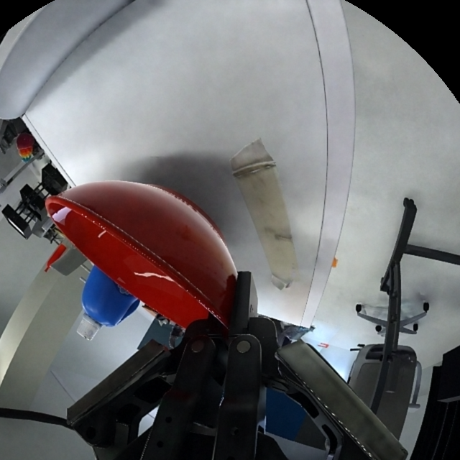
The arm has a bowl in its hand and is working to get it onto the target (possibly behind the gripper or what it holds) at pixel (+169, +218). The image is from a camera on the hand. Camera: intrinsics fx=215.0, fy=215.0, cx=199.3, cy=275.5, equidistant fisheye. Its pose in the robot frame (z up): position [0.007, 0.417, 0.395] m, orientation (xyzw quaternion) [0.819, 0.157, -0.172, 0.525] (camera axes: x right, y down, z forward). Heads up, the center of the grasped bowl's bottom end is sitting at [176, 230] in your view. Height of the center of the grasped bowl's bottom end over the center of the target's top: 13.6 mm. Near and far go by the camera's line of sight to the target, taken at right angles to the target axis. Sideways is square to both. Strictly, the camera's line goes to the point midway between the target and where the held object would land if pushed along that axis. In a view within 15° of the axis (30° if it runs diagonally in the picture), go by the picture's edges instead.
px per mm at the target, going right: 1.2
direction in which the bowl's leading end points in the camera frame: [0.52, -0.79, 0.32]

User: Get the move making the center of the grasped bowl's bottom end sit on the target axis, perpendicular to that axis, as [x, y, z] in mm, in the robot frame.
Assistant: [-14.2, -8.5, 0.0]

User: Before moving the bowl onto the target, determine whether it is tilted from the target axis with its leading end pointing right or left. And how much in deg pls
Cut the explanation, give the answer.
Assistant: 3 degrees right

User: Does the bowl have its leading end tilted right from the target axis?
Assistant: yes

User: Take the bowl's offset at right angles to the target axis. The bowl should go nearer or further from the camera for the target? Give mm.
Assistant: Further, 13 mm.

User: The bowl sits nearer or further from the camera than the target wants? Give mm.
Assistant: Nearer, 13 mm.

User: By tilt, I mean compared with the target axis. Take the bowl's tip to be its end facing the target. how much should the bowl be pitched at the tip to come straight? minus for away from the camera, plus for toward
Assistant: -5°

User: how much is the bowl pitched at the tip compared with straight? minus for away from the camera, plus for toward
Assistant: +5°
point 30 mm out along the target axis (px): [150, 244]
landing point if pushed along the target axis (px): [185, 218]

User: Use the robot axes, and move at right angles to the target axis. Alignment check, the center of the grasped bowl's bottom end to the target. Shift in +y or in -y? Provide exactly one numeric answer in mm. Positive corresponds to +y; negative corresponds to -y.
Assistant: -9

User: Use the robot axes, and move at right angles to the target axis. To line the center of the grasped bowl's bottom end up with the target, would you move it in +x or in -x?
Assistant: -x
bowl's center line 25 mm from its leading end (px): [156, 255]
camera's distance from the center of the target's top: 18.1 cm

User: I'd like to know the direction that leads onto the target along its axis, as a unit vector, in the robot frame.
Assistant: [0.00, 0.00, -1.00]
